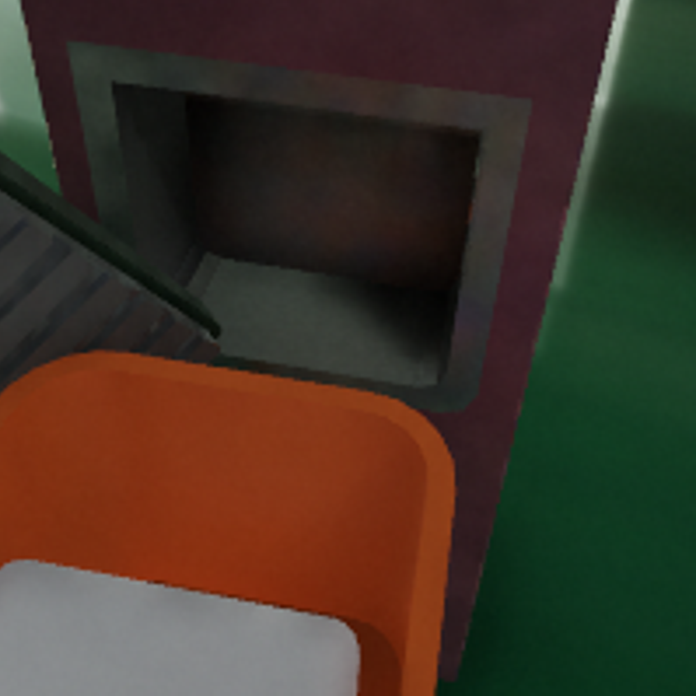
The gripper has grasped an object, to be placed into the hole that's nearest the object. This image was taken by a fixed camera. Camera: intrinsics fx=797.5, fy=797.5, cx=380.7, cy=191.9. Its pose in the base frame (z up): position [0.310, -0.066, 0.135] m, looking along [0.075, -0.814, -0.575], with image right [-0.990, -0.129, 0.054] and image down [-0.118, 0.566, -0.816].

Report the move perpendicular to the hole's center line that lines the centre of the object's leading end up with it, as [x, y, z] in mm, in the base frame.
[1.7, -0.1, 10.8]
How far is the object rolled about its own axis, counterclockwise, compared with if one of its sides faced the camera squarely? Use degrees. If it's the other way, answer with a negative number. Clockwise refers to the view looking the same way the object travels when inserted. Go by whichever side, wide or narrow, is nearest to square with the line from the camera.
13
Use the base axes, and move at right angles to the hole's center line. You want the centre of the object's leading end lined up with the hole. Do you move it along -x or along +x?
+x
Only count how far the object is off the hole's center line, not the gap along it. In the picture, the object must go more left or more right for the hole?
More left
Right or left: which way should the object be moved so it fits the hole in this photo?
left
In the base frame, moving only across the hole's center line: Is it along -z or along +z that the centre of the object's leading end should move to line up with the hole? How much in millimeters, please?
+z, 11 mm
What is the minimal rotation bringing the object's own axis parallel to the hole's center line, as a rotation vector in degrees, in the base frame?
[0, 0, 0]
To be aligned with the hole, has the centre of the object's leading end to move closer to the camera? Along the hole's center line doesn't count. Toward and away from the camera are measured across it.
Yes
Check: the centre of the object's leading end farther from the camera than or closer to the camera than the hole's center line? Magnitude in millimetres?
Farther, 10 mm
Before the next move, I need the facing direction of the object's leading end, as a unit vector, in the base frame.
[-0.04, -1.00, 0.01]
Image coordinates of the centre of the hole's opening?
(293, 251)
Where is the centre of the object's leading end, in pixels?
(254, 497)
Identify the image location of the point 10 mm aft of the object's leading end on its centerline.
(216, 612)
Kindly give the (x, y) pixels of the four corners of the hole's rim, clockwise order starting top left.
(110, 81), (483, 130), (444, 391), (151, 342)
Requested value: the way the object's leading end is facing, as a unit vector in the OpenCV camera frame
[0.16, -0.57, 0.81]
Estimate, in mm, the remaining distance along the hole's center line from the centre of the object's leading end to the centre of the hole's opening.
20 mm
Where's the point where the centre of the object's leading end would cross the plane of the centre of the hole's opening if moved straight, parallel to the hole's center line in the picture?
(310, 332)
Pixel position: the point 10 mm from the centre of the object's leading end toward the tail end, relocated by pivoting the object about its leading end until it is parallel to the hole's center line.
(216, 611)
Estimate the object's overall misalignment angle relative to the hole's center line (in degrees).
0 degrees
